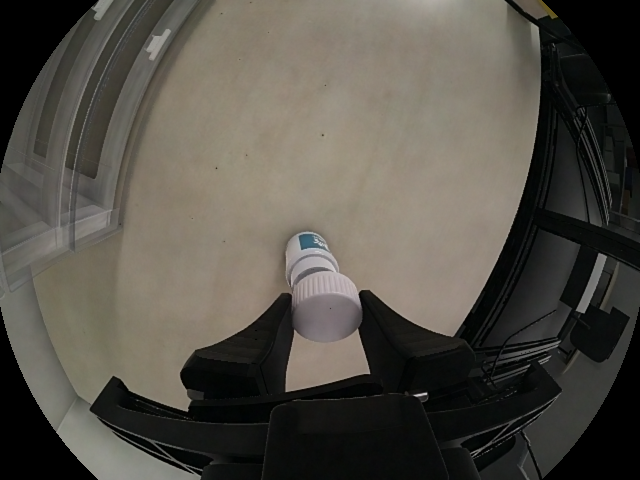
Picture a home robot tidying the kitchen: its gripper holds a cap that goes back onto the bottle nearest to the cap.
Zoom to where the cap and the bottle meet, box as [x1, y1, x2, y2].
[260, 240, 390, 370]
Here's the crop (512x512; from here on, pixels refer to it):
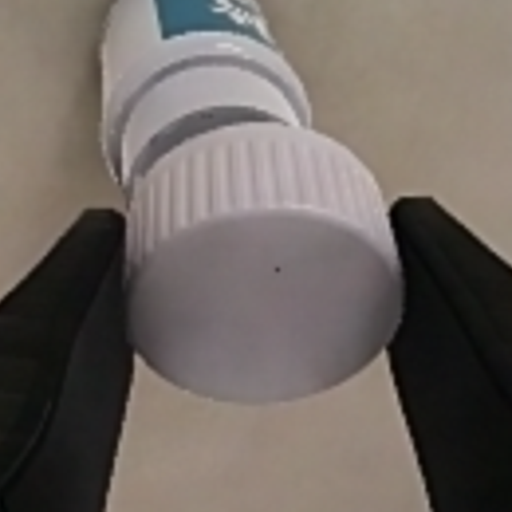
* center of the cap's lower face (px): [255, 228]
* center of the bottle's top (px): [224, 195]
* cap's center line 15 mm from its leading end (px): [263, 302]
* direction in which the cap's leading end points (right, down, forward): [-0.05, -0.41, 0.91]
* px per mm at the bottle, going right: 6.4
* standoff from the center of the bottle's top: 1.53 cm
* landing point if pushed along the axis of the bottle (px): [239, 176]
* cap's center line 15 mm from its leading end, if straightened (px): [275, 290]
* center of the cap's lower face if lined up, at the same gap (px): [239, 248]

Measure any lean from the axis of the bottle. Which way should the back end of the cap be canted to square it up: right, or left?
It should be canted right.

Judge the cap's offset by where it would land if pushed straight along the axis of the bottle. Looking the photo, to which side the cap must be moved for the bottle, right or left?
Left

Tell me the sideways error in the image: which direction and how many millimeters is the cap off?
Right, 3.0 mm

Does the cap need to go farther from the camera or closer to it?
Farther from the camera, by 2.5 mm.

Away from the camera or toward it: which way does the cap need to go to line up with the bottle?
away

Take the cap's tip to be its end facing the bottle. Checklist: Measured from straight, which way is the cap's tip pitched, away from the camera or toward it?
The tip is pitched 5.4° toward the camera.
